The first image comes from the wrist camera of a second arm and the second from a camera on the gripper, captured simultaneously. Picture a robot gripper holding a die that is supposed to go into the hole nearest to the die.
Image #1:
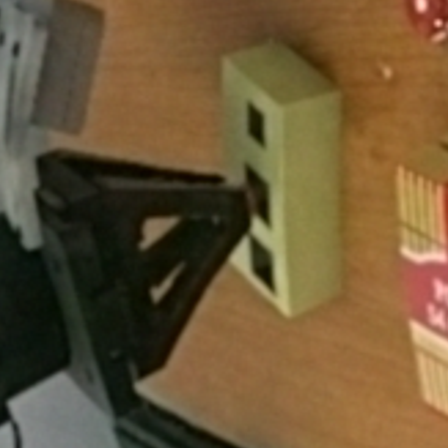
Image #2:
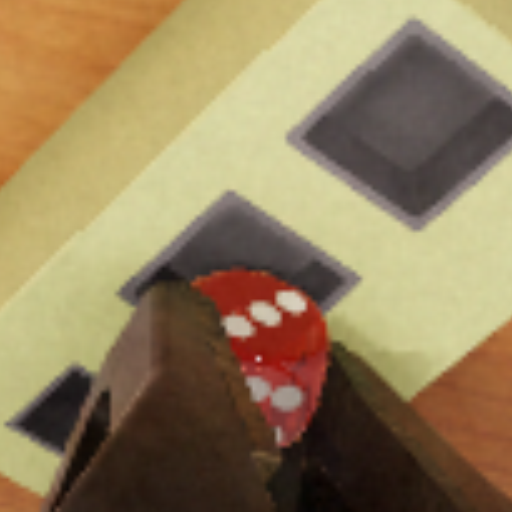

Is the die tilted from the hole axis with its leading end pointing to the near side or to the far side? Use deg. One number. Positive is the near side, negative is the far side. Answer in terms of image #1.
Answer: 1.3

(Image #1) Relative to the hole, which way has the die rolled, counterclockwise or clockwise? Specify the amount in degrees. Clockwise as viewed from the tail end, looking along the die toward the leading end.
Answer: Counterclockwise, 20.7°

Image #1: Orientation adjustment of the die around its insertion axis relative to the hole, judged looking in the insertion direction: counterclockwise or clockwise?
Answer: clockwise
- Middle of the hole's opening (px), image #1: [257, 196]
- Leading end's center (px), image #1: [247, 199]
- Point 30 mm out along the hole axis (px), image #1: [201, 216]
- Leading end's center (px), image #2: [239, 319]
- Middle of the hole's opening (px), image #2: [239, 287]
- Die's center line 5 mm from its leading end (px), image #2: [240, 346]
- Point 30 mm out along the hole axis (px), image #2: [242, 464]
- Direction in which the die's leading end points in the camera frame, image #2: [-0.07, -0.47, 0.88]
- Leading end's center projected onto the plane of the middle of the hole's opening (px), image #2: [238, 289]
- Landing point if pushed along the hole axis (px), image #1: [257, 195]

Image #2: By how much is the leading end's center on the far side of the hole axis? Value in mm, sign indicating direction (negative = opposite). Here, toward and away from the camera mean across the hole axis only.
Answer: 0.3

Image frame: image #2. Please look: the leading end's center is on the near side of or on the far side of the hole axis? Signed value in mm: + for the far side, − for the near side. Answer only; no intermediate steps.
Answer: 0.3
